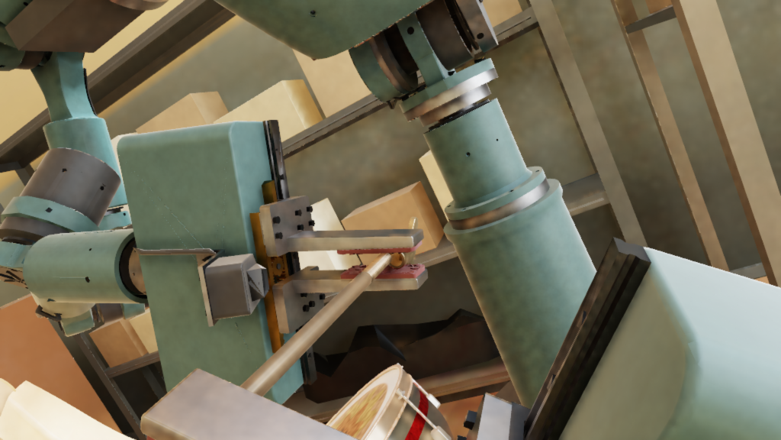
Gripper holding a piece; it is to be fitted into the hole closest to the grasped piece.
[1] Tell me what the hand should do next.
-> Swing the piece's back end 5 degrees toward the top of the picture, pivoting on its leading end. Shift the piece 4.6 mm to the right and 1.0 mm toward the bottom of the picture. Then push it straight in.
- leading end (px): [386, 257]
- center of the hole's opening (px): [395, 259]
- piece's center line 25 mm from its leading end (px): [365, 277]
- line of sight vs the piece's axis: 30 degrees
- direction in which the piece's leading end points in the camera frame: [0.34, -0.28, 0.90]
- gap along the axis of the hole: 1.2 mm
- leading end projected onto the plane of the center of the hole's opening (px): [386, 256]
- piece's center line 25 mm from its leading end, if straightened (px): [366, 272]
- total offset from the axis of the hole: 4.7 mm
